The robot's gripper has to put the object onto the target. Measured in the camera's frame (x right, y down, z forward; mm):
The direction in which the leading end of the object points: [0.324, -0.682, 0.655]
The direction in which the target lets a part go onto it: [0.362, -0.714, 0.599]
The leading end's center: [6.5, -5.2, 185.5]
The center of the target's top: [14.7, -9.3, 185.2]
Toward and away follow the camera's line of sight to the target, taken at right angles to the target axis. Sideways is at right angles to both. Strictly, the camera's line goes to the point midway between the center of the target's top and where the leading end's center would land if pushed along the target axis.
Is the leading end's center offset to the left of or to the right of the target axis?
Left

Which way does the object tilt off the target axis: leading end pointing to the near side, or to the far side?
Far side

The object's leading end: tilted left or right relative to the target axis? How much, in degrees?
Left, 1.3°

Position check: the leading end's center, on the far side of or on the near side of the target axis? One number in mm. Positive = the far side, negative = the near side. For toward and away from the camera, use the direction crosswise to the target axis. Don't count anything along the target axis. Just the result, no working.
4.4
